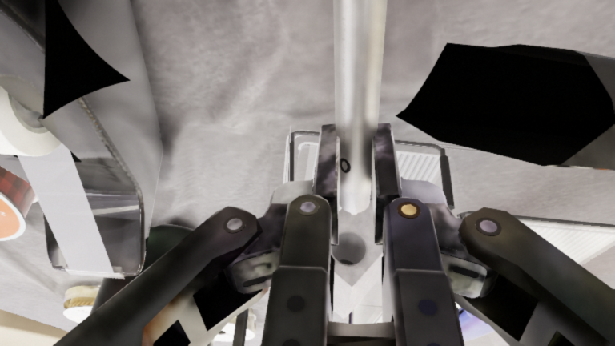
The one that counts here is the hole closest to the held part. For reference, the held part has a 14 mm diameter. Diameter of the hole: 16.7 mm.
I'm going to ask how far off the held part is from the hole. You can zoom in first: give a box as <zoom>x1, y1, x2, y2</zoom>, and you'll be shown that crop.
<zoom>250, 100, 470, 320</zoom>
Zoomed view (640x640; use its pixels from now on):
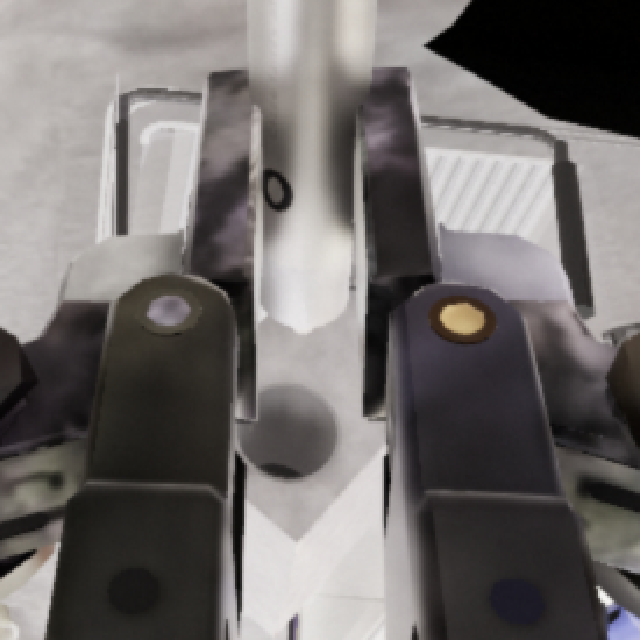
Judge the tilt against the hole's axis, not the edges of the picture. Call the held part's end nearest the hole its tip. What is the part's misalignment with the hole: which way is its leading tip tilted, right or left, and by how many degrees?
Right, 5 degrees
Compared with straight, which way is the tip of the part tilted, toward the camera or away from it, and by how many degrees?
Toward the camera, 6°
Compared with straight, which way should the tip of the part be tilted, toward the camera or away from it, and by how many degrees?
Away from the camera, 6°
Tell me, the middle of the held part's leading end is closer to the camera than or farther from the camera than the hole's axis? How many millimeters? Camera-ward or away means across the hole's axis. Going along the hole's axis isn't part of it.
Closer, 0.6 mm
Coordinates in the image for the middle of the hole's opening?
(287, 431)
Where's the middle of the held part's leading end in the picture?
(302, 328)
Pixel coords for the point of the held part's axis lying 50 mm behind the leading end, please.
(310, 58)
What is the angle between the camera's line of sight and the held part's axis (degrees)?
37°
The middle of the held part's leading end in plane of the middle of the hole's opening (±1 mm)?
No
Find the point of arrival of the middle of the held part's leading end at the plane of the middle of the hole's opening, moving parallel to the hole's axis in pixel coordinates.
(283, 434)
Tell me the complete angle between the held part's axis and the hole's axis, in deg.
8°
